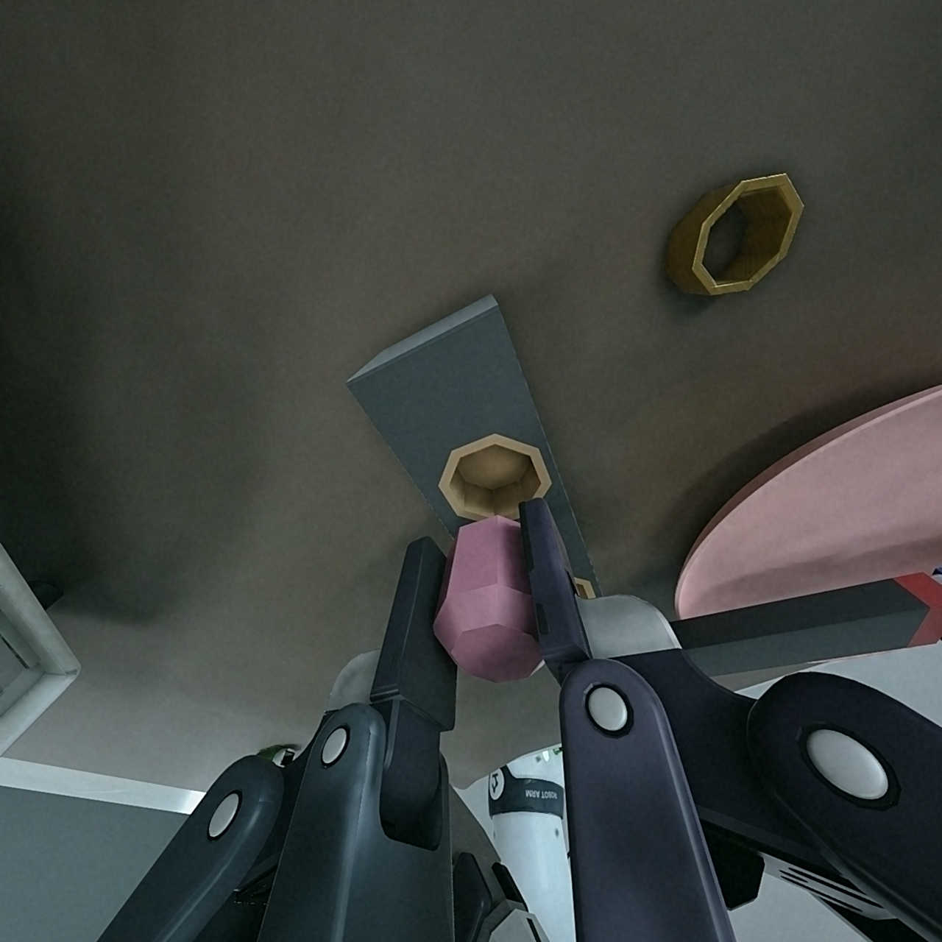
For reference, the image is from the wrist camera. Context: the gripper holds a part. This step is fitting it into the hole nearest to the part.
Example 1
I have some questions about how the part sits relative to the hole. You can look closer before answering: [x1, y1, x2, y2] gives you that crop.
[310, 360, 710, 760]
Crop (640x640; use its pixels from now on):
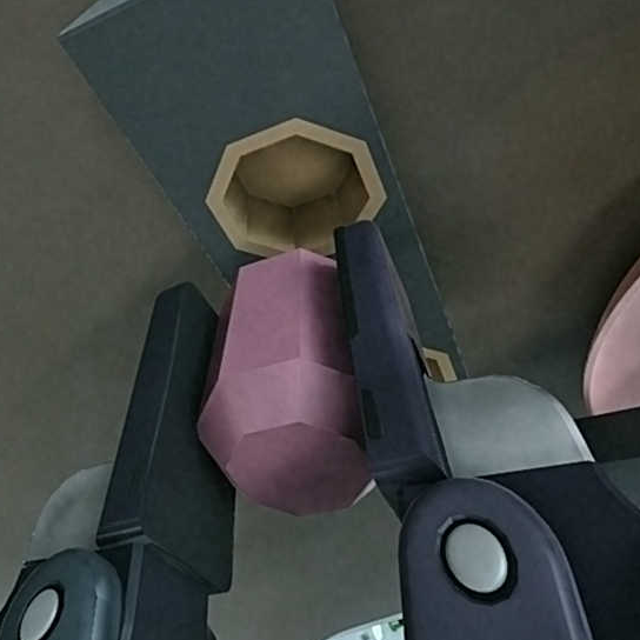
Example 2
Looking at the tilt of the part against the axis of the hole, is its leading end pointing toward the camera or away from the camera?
away
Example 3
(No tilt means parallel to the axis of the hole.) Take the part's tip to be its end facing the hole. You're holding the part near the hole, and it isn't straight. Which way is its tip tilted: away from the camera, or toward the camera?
away
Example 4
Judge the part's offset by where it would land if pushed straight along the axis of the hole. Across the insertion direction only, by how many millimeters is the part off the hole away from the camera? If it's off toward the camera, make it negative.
+10.2 mm
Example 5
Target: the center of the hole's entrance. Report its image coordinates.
[295, 199]
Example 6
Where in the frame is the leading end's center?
[299, 314]
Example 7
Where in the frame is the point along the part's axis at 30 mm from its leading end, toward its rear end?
[298, 472]
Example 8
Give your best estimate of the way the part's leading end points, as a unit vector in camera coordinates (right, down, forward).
[0.08, -0.43, 0.90]
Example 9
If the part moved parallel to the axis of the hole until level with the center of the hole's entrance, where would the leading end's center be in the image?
[294, 236]
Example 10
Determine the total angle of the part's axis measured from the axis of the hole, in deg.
9°
